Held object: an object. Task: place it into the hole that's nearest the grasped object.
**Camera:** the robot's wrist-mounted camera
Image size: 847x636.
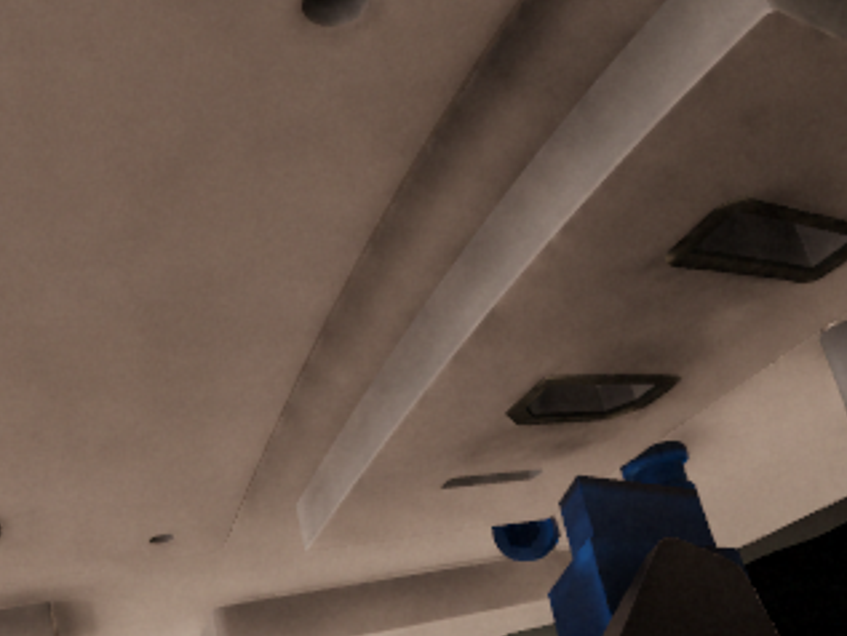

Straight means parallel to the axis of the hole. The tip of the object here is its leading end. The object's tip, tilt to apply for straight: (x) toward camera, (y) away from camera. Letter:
x
